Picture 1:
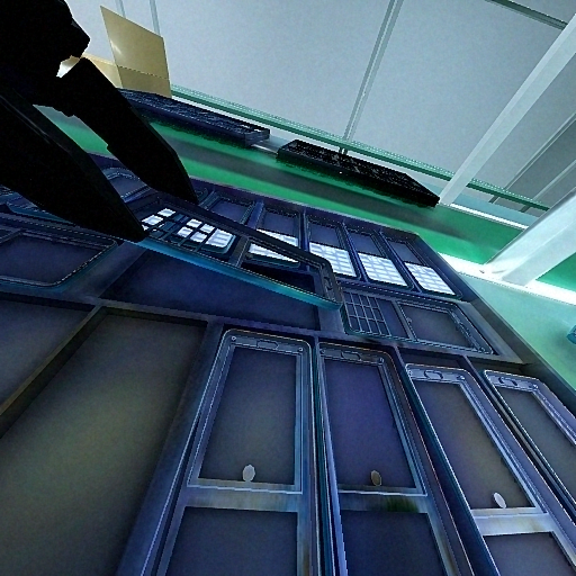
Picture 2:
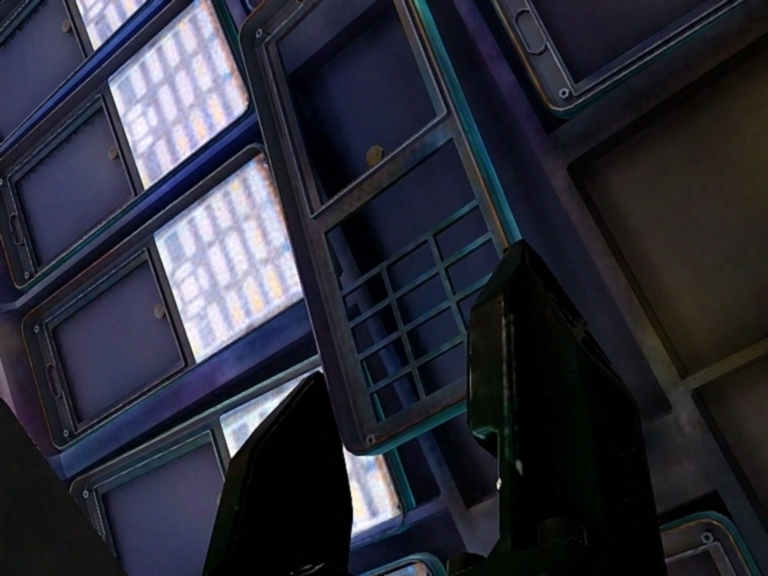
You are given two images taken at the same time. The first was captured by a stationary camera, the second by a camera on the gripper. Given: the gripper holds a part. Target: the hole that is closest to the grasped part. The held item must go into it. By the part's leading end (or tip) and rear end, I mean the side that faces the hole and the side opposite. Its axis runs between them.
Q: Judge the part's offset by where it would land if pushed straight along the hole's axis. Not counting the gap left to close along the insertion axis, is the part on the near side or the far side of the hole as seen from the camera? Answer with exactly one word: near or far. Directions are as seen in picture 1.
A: near

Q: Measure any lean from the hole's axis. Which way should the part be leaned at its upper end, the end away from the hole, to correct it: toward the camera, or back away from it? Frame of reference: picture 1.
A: Toward the camera

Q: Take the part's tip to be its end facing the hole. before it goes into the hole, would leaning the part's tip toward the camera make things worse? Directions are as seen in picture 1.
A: yes

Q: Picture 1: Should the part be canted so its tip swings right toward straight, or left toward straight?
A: Right

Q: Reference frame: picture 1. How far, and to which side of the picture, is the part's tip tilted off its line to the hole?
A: 12° to the left

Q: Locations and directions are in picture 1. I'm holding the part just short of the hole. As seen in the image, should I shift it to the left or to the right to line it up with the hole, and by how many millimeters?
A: To the left, 9.7 mm

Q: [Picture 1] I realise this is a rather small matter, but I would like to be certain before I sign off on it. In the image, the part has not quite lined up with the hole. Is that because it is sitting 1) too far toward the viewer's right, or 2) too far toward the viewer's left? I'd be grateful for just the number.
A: 1

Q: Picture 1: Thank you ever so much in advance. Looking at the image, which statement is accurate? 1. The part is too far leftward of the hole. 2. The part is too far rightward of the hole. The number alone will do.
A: 2
